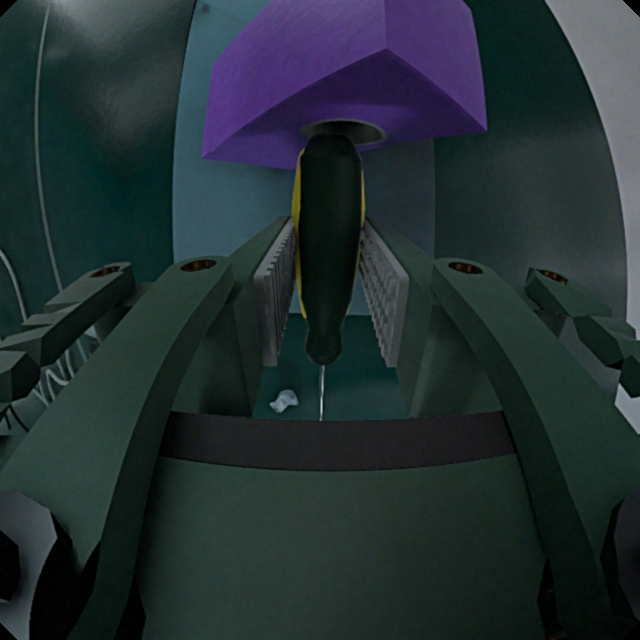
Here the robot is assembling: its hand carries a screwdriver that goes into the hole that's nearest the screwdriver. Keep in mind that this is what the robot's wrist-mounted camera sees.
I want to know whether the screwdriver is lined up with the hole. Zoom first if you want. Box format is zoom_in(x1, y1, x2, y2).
zoom_in(160, 30, 480, 350)
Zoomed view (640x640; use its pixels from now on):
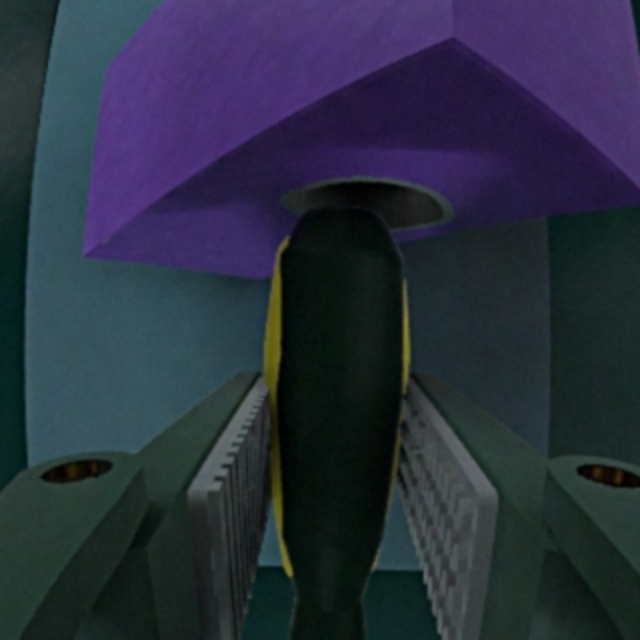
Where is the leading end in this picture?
(342, 206)
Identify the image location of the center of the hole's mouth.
(369, 207)
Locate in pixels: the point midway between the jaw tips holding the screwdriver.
(335, 431)
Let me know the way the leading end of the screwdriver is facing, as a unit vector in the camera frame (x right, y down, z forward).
[0.03, -0.91, -0.41]
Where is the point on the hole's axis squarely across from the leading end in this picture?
(369, 215)
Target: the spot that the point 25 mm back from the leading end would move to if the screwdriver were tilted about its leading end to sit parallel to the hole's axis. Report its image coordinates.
(337, 336)
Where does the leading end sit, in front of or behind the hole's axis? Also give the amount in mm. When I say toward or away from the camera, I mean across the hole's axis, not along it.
4.5 mm in front
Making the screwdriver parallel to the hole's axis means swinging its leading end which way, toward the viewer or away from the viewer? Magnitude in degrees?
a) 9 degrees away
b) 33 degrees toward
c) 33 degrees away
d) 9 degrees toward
a
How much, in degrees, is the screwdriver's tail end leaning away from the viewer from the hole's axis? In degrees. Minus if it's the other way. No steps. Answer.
+9
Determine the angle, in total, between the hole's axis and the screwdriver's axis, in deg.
9
